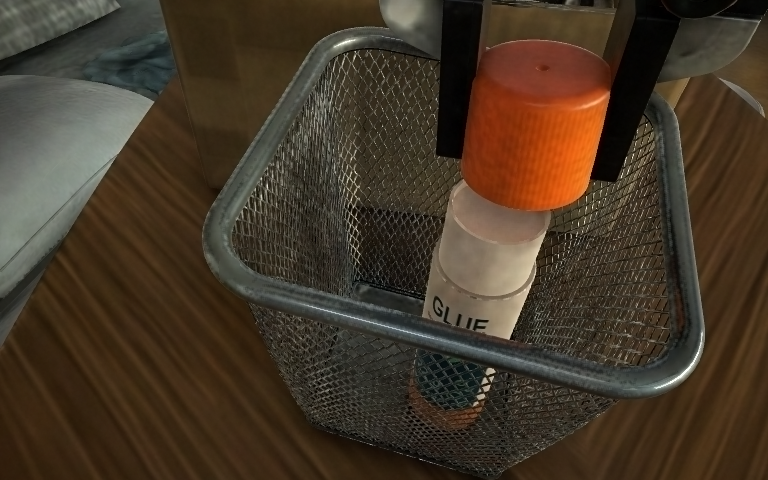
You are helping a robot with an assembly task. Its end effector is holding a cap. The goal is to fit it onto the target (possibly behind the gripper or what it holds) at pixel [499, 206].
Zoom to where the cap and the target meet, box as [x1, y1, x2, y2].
[380, 80, 650, 350]
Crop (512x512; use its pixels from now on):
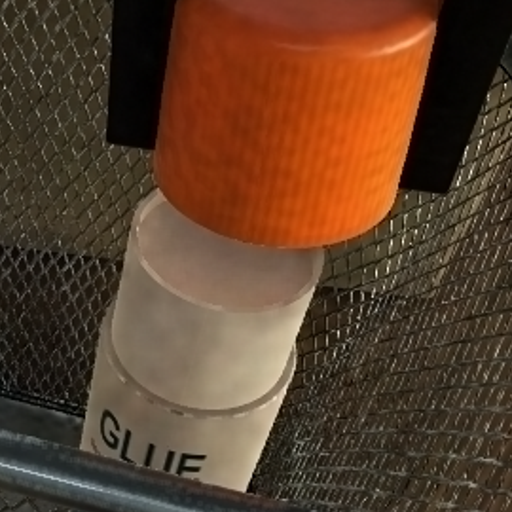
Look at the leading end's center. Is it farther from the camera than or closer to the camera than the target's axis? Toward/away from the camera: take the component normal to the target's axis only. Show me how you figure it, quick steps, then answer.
Leading end at [272, 172], target at [227, 239]
Gap along the axis ≈ 10.6 mm
Pushed straight on, it lands at [252, 236]
Its miss has a component of 9.6 px farther from the camera
Scale that way ≈ 5.57 px/mm
Offset = 9.6 / 5.57 = 1.7 mm
Final answer: farther
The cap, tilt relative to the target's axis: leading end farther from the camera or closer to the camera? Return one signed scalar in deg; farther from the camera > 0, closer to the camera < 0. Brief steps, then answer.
Leading end at [272, 172]
20 mm back along its center line: [301, 16]
If it were straight, that would be at [317, 26]
The difference has a component of 8.0 px farther from the camera
At about 5.4 px/mm, that's 8.0 / 5.4 = 1.5 mm
Its top leans asin(1.5 / 20) = 4° that way, so its leading end points closer to the camera
Final answer: -4
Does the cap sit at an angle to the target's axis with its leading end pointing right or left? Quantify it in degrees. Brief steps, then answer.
Leading end at [272, 172]
20 mm back along its center line: [301, 16]
If it were straight, that would be at [317, 26]
The difference has a component of 18.4 px left
At about 9.91 px/mm, that's 18.4 / 9.91 = 1.9 mm
Its top leans asin(1.9 / 20) = 5° that way, so its leading end points right
Final answer: right, 5°
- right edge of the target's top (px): [324, 266]
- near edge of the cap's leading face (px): [250, 245]
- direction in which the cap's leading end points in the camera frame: [0.02, 0.73, 0.69]
